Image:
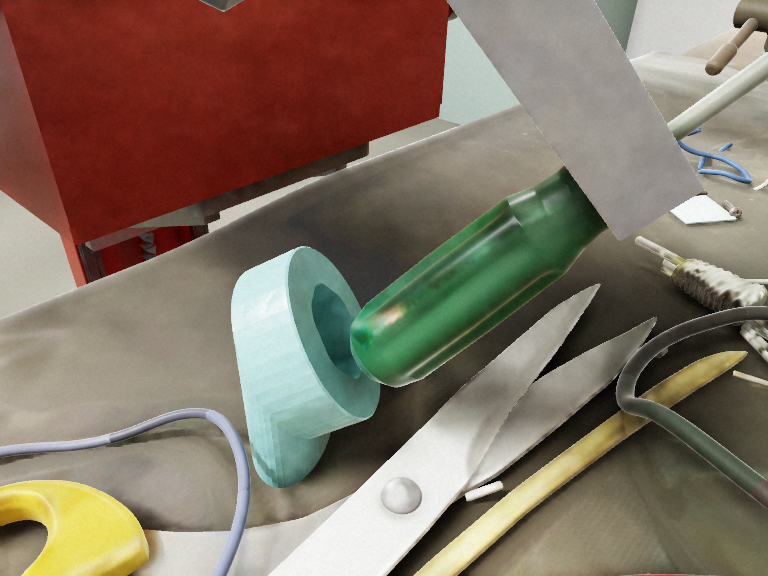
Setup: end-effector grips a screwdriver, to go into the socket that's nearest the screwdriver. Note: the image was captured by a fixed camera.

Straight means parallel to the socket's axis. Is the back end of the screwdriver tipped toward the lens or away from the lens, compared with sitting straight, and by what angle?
Toward the lens, 8.8°
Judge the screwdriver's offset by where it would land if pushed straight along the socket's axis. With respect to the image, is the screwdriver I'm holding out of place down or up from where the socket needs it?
down
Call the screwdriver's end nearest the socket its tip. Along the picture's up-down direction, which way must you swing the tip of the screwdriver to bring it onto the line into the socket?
Upward
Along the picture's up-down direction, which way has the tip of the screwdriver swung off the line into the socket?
Downward
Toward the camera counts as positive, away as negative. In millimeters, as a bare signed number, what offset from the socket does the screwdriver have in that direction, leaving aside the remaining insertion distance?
1.8
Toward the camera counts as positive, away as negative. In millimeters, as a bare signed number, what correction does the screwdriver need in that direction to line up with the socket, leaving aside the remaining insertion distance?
-1.8
